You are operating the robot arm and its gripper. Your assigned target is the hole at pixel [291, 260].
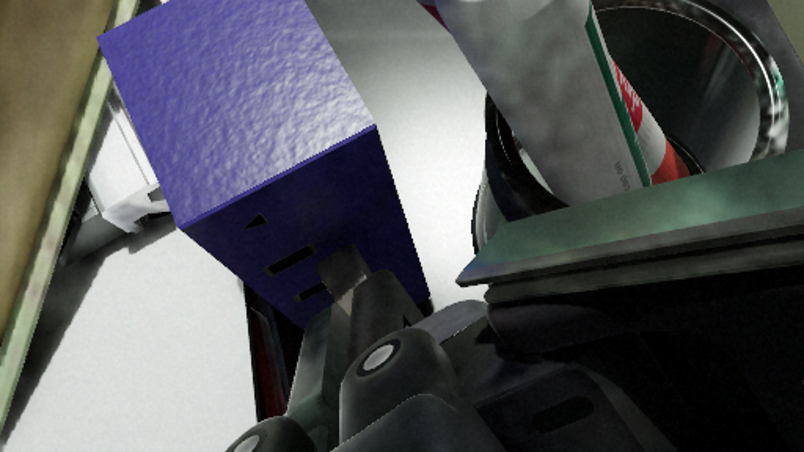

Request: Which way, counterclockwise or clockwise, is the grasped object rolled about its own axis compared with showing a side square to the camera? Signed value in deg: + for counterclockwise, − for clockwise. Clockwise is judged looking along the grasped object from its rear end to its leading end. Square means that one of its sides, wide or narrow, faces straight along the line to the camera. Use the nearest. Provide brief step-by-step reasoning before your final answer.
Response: Across its leading end, its midline runs from (317, 266) to (349, 242)
Square to the camera, that would run from (315, 266) to (351, 243)
So it's rolled about 21° counterclockwise
Final answer: 21
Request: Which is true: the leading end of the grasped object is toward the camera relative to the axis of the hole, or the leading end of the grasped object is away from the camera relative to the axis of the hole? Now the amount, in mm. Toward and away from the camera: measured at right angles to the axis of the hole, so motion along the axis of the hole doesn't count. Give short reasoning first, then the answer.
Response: Leading end at (333, 254), hole at (291, 260)
Gap along the axis ≈ 3.2 mm
Pushed straight in, it lands at (326, 239)
Its miss has a component of 2.8 px toward the camera
Scale that way ≈ 2.11 px/mm
Offset = 2.8 / 2.11 = 1.3 mm
Final answer: Toward, 1.3 mm
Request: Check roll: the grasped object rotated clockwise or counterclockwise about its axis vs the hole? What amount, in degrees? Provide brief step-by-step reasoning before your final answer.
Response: Across its leading end, its midline runs from (317, 266) to (349, 242)
Matched to the hole, that would run from (315, 266) to (351, 243)
So it's rolled about 20° counterclockwise
Final answer: Counterclockwise, 20°
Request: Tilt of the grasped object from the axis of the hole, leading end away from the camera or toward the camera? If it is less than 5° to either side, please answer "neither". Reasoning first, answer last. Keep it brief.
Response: If it were straight, the grasped object would be seen about 69° from end-on
It's seen about 77° from end-on
Its rear end leans 77 - 69 = 8° away from the camera, so its leading end points toward the camera
Final answer: Toward
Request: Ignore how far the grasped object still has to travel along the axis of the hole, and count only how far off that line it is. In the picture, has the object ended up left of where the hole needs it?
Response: No
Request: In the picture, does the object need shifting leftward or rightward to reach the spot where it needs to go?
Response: It needs shifting leftward.
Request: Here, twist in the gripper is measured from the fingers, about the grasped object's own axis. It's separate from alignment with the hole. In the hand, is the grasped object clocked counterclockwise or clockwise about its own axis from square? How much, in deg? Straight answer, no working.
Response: Counterclockwise, 9°
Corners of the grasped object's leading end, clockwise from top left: (312, 266), (345, 242), (354, 242), (322, 266)
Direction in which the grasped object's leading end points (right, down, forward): [-0.53, -0.82, 0.20]
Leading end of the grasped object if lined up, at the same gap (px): (298, 275)
